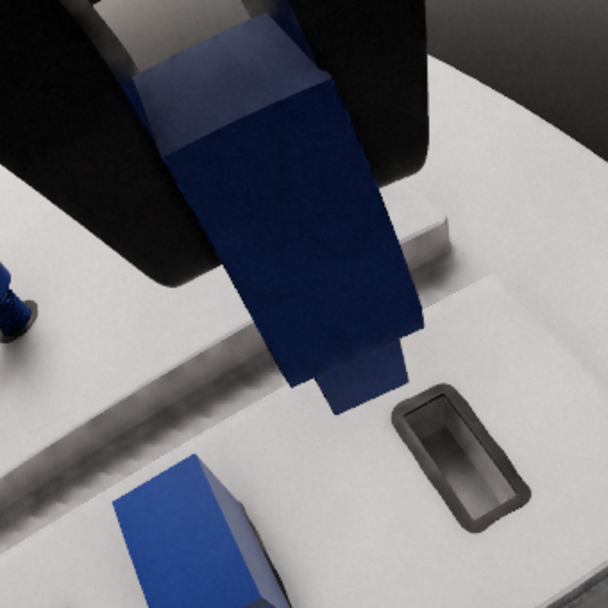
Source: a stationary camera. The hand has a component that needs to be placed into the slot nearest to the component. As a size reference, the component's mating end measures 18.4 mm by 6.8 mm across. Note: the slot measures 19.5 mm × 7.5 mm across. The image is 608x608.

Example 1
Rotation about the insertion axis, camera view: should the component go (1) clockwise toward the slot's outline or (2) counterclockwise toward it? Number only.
2

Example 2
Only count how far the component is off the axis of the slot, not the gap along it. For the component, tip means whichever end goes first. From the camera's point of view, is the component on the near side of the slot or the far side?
The near side.

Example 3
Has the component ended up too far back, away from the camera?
No

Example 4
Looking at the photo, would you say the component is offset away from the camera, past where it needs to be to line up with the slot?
No

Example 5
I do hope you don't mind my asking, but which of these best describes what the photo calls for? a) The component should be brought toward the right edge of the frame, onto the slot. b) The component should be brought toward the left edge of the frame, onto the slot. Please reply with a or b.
a

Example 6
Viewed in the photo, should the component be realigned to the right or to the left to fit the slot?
Right

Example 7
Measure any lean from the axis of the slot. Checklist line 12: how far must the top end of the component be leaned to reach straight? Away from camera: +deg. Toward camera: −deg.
8°
